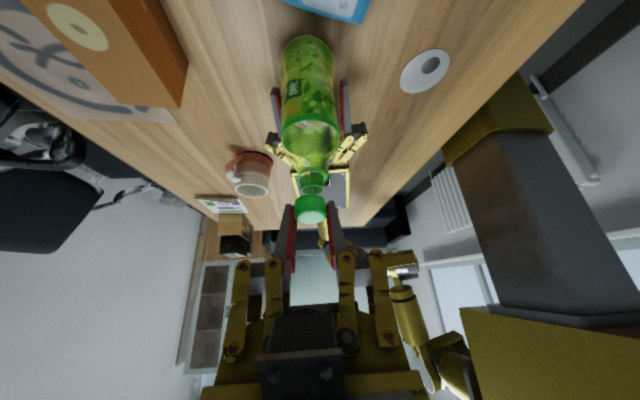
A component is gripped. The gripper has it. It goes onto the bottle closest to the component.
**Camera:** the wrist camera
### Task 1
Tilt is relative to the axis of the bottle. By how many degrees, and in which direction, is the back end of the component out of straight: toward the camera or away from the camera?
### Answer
9°, toward the camera

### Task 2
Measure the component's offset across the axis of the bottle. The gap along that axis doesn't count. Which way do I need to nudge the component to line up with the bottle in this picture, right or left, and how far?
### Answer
Right, 2.9 mm

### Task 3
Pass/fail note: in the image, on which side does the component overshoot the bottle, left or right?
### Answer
Left

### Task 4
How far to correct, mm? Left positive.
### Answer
-2.9 mm
